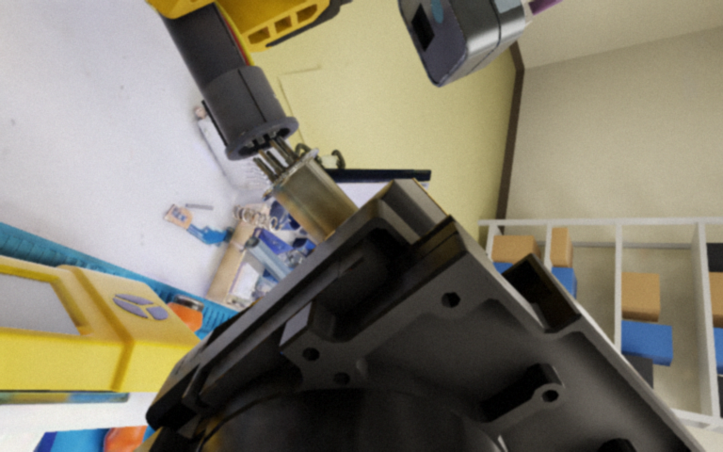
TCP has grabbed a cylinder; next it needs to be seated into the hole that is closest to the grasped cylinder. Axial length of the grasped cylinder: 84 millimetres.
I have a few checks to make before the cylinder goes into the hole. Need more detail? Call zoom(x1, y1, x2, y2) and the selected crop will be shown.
zoom(180, 110, 360, 290)
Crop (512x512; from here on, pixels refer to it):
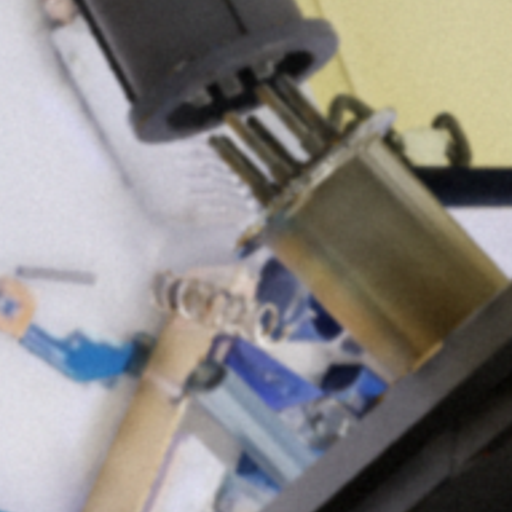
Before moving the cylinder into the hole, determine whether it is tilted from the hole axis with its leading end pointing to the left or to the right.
Left
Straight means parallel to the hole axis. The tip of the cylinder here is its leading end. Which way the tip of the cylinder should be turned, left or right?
It should be turned to the right.
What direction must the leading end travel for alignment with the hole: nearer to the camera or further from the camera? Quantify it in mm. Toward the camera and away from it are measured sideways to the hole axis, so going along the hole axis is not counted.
Further, 2.3 mm
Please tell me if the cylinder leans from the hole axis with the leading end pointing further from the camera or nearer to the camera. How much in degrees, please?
Nearer, 1°
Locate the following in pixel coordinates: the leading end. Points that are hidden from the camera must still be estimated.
x=244, y=108
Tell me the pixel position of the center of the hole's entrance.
x=240, y=91
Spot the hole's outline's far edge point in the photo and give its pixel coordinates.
x=248, y=106
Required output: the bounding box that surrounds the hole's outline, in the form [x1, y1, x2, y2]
[166, 52, 312, 128]
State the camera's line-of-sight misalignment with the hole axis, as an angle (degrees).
77°
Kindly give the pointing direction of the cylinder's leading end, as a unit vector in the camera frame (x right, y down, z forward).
[-0.67, -0.73, -0.12]
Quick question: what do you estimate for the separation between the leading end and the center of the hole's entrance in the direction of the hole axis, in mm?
2.7 mm
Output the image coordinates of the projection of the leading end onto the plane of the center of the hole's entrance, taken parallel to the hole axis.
x=235, y=89
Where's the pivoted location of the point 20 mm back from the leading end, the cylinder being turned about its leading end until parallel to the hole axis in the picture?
x=316, y=244
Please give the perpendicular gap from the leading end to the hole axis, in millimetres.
2.3 mm
